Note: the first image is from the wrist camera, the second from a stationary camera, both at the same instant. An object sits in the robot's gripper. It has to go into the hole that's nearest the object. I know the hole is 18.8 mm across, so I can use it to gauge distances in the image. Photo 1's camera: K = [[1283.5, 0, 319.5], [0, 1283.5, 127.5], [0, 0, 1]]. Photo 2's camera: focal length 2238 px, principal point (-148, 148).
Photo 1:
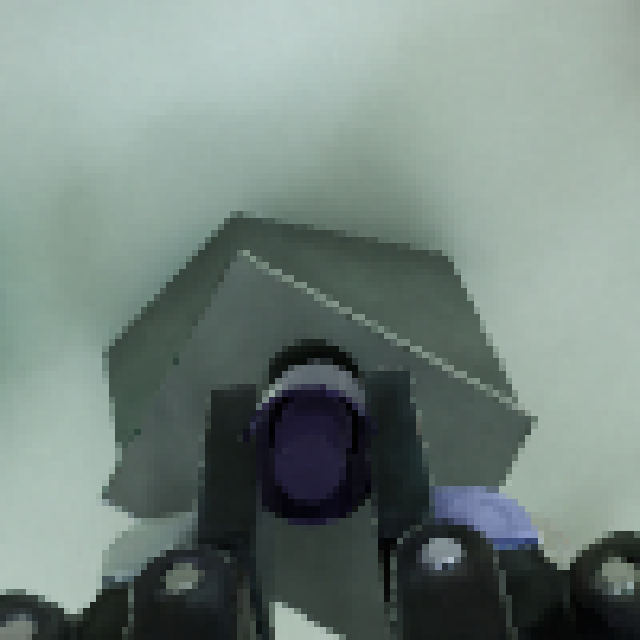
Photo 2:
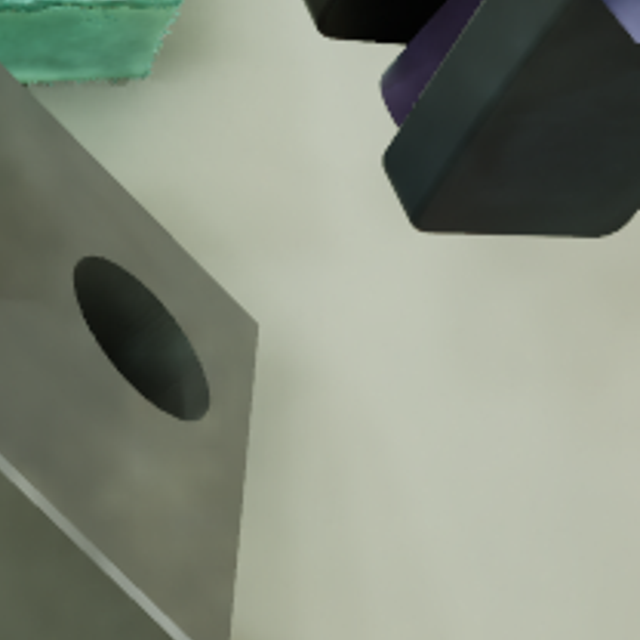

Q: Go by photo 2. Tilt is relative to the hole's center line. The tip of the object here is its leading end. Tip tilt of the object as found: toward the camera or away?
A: As found, the tip is tilted 5° away from the camera.
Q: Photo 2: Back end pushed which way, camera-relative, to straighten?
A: Away from the camera.
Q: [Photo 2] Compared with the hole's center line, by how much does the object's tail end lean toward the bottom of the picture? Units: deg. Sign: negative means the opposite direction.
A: -5
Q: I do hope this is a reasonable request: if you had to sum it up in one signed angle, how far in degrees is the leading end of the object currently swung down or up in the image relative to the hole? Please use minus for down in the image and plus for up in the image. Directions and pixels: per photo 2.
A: -5°
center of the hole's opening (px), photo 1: (312, 393)
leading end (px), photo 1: (317, 412)
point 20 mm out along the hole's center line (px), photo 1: (308, 407)
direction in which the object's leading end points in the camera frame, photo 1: [0.04, -0.03, 1.00]
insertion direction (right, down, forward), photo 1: [0.03, 0.10, 0.99]
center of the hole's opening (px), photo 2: (142, 337)
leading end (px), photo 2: (443, 137)
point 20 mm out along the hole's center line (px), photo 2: (303, 213)
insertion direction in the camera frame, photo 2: [-0.68, 0.60, 0.43]
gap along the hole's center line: 34.5 mm
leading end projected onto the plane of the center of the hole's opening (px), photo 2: (154, 356)
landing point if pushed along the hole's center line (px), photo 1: (323, 388)
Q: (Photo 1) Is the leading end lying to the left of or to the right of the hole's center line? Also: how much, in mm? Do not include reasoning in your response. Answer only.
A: right, 2.0 mm
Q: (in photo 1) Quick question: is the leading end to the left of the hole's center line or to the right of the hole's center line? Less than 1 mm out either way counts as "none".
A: right
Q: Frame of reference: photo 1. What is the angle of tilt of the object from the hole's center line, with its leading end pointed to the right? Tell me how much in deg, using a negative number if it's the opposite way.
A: 0
